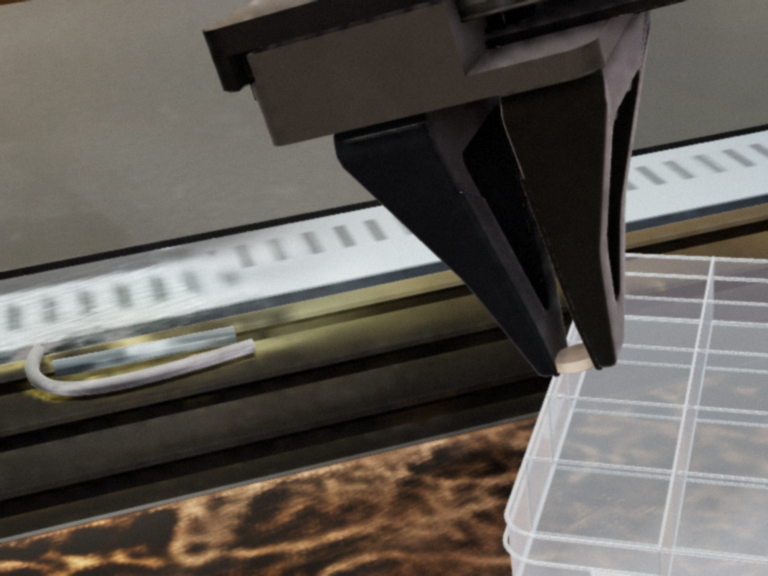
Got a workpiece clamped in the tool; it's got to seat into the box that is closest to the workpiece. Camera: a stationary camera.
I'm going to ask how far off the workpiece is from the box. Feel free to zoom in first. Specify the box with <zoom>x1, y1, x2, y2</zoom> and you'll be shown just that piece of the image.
<zoom>340, 170, 720, 550</zoom>
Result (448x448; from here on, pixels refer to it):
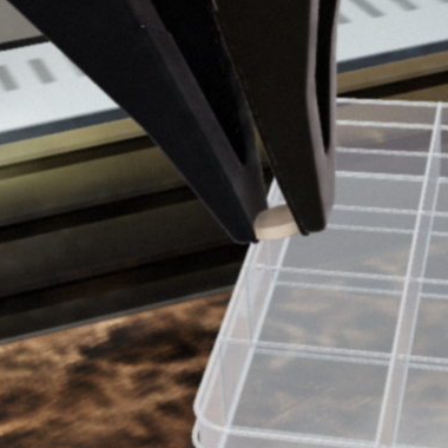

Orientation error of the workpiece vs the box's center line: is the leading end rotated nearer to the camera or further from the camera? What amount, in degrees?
12° nearer

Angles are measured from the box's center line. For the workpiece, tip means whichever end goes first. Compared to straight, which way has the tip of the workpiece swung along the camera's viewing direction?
Toward the camera

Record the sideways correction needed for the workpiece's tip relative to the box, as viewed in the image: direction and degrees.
Left, 13°

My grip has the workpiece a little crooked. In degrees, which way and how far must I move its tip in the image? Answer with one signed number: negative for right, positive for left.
13°

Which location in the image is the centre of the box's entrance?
(333, 238)

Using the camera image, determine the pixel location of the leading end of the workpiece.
(283, 233)

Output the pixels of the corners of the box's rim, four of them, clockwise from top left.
(268, 204), (417, 213), (405, 277), (247, 265)

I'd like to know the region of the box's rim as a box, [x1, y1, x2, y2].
[247, 204, 417, 277]

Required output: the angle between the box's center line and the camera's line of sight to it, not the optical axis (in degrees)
59

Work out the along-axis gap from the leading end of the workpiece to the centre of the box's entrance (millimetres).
2.2

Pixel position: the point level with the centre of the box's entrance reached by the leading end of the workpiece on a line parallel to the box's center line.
(284, 242)

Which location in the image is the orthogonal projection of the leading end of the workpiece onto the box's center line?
(333, 229)
